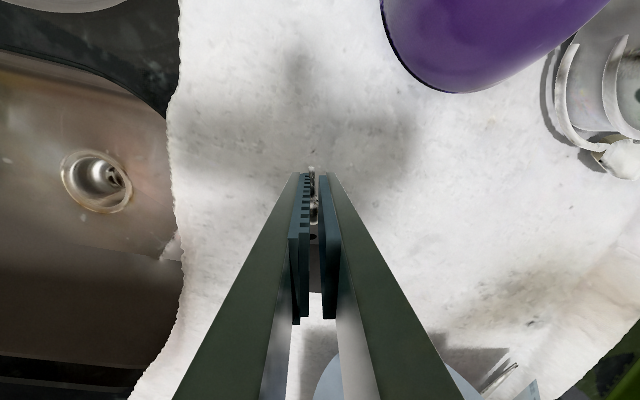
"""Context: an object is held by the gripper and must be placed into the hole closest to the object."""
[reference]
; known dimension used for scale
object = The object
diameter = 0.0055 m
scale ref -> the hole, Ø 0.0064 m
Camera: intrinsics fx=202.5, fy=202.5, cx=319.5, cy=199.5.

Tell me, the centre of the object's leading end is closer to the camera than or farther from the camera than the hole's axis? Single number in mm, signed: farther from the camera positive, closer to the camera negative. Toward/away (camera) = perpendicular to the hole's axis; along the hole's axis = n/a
-7.0
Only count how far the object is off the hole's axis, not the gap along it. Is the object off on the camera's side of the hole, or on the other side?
the camera's side
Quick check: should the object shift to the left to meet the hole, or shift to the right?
It should shift to the left.
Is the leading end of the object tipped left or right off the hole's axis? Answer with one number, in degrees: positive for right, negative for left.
-1
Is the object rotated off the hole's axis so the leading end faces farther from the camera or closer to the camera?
Farther
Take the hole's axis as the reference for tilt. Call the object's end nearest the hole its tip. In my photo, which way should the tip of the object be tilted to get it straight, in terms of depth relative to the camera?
Toward the camera
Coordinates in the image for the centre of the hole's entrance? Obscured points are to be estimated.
[310, 236]
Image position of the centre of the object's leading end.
[313, 221]
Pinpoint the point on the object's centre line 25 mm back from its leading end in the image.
[311, 171]
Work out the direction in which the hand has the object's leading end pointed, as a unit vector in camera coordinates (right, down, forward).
[0.00, 0.79, 0.61]
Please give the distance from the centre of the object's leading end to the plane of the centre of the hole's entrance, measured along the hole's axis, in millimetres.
10.9 mm
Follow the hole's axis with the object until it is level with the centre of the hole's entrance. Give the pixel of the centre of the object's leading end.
[314, 243]
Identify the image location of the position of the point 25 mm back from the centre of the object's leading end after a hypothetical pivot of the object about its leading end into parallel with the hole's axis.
[309, 163]
